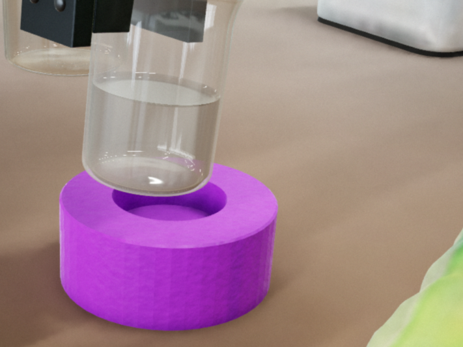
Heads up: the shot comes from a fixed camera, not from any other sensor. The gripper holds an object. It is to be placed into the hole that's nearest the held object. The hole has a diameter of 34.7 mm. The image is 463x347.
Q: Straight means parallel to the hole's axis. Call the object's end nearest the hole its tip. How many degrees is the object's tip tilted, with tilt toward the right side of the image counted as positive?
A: -4°

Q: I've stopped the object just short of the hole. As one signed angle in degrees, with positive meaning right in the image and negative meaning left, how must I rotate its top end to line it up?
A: -4°

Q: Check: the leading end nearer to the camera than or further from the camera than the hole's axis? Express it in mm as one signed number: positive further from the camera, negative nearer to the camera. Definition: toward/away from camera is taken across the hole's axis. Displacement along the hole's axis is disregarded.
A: -27.7

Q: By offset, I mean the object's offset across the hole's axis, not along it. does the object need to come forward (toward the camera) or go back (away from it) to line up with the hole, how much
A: back, 27.7 mm

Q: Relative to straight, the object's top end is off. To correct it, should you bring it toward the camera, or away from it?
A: toward

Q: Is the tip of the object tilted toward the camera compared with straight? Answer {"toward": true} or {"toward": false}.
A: {"toward": true}

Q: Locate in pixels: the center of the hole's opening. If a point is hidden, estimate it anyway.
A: (169, 195)

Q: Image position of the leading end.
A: (146, 176)

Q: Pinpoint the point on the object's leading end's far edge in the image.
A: (147, 157)

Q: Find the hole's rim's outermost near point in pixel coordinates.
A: (169, 220)

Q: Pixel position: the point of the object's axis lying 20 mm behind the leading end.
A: (154, 102)

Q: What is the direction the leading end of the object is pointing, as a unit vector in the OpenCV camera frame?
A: [-0.14, 0.93, 0.34]

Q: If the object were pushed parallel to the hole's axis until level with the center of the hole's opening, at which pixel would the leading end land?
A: (144, 236)

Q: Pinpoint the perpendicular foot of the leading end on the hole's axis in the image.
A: (172, 141)
